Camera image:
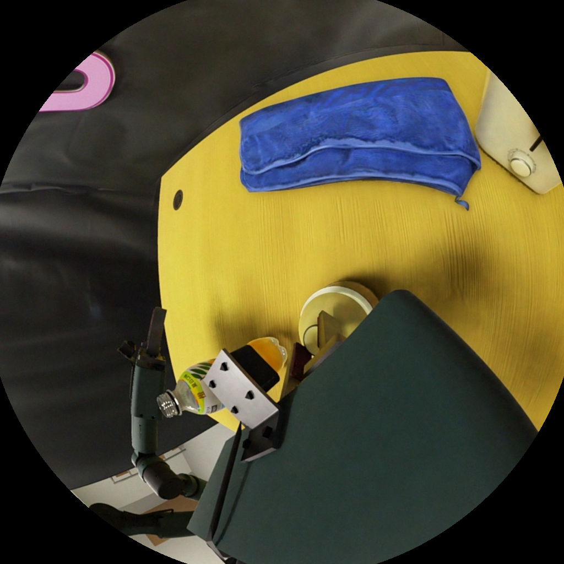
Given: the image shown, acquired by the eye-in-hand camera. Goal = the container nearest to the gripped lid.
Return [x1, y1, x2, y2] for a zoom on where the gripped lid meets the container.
[240, 240, 410, 410]
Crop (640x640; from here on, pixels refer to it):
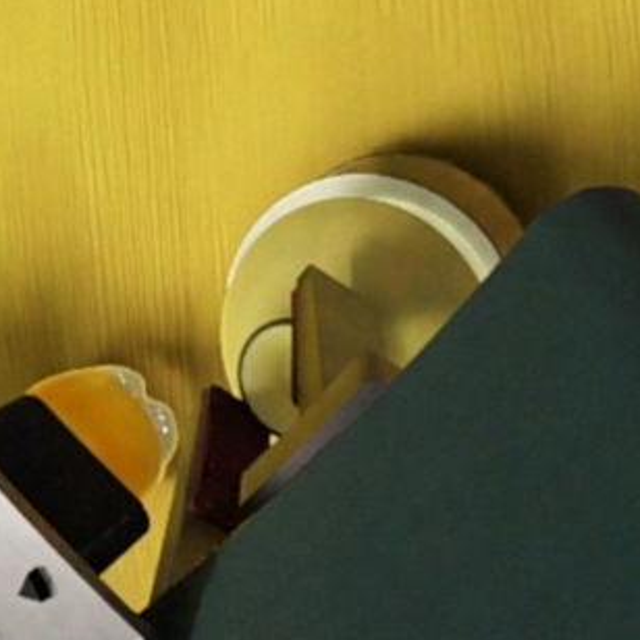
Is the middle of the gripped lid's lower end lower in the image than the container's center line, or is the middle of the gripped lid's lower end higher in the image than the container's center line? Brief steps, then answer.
Leading end at (351,348), container at (363,332)
Gap along the axis ≈ 27.2 mm
Pushed straight in, it lands at (384,319)
Its miss has a component of 16.2 px toward the top of the picture
Scale that way ≈ 3.41 px/mm
Offset = 16.2 / 3.41 = 4.8 mm
Final answer: Higher
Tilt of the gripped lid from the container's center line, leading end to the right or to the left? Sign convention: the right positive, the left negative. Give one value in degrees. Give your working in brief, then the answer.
Leading end at (351,348)
30 mm back along its center line: (293,381)
If it were straight, that would be at (302,389)
The difference has a component of 9.3 px to the left
At about 4.36 px/mm, that's 9.3 / 4.36 = 2.1 mm
Its tail end leans asin(2.1 / 30) = 4° that way, so its leading end points to the right
Final answer: +4
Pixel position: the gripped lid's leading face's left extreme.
(224,323)
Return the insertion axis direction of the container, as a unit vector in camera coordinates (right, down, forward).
[0.56, -0.08, 0.83]
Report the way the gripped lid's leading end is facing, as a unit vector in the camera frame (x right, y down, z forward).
[0.62, -0.02, 0.79]
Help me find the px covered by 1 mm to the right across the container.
3.4
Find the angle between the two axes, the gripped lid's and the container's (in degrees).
5
